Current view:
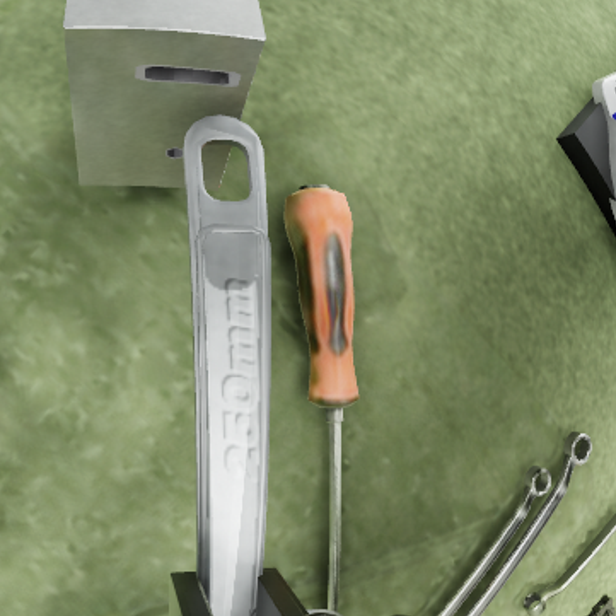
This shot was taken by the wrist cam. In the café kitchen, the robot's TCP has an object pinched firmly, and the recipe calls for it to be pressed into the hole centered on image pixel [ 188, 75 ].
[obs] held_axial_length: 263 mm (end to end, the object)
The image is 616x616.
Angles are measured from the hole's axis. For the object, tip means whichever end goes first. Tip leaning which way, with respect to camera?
Toward the camera.

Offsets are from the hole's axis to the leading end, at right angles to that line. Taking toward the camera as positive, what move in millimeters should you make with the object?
13.4 mm

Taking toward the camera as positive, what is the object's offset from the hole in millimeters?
-13.4 mm

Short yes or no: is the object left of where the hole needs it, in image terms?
No
